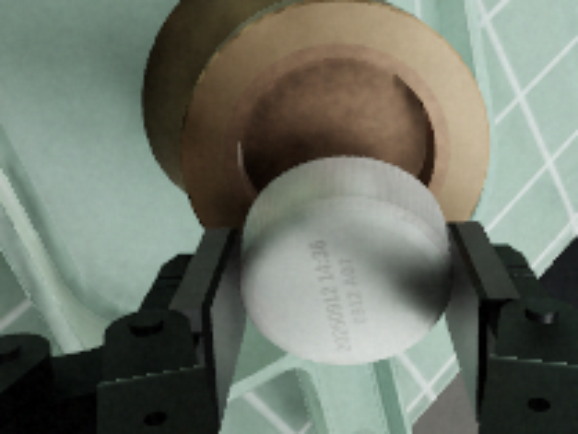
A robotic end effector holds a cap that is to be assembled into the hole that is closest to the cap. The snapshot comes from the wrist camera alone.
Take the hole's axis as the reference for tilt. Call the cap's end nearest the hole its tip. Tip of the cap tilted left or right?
Right
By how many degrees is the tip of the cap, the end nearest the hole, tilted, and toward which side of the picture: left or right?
7° to the right
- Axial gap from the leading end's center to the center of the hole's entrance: 12.1 mm
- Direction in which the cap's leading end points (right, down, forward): [-0.04, -0.52, 0.86]
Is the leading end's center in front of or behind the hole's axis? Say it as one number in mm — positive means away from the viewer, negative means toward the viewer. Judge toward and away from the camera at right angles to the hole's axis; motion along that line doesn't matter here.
14.1
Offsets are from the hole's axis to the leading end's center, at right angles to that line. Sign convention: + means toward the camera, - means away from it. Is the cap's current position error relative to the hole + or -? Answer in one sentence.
The error is -.
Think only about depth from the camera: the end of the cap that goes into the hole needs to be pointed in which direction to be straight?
Away from the camera
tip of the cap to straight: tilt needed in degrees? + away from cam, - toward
+14°
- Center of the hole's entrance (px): (338, 155)
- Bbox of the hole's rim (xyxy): [238, 58, 435, 246]
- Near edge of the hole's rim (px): (316, 60)
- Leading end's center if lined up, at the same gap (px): (343, 173)
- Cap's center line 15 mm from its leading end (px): (346, 290)
